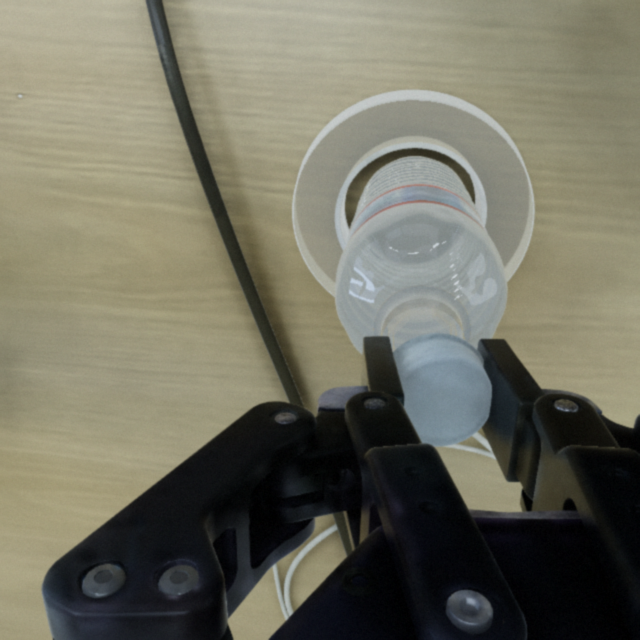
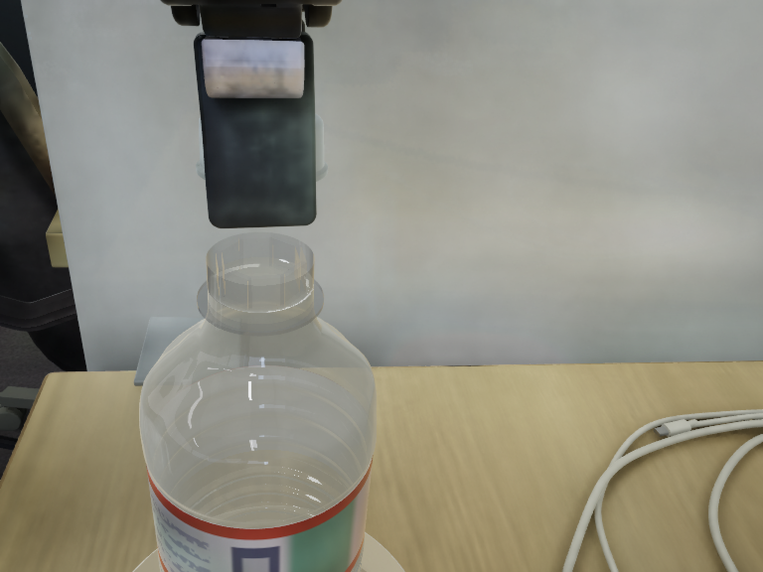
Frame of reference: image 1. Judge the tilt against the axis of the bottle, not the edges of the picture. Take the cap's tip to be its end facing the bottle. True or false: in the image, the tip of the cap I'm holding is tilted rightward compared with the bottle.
False
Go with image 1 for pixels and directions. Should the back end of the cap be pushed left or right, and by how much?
Left, 7.2°
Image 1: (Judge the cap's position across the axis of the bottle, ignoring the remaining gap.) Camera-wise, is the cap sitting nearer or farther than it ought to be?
farther
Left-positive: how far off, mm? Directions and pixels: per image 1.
-2.2 mm
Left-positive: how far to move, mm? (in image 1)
2.2 mm
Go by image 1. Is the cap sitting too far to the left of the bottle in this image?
No
